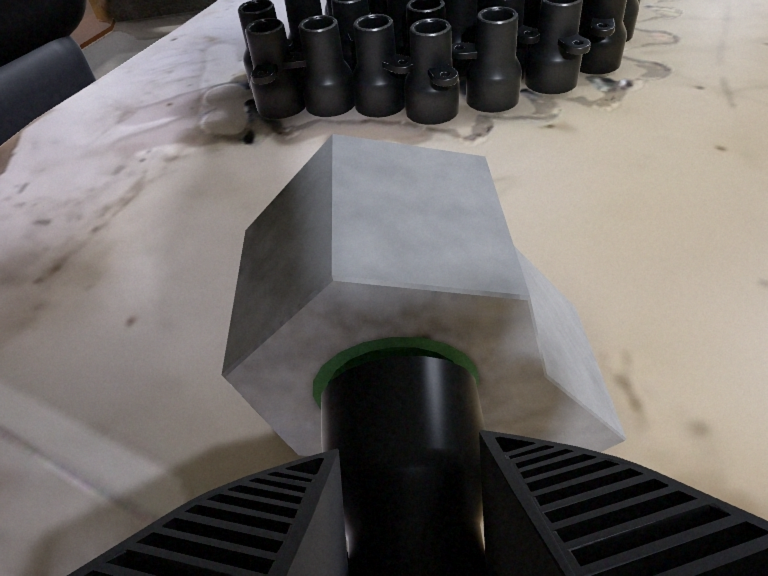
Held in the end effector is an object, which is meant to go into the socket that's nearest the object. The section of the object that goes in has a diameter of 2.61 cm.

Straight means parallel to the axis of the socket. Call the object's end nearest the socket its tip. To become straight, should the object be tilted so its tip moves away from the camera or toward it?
It should be tilted so its tip moves away from the camera.

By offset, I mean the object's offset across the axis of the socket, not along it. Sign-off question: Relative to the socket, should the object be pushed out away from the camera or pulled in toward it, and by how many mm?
Out away from the camera, 13.1 mm

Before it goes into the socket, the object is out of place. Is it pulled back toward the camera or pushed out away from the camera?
Pulled back

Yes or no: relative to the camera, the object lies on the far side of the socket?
No
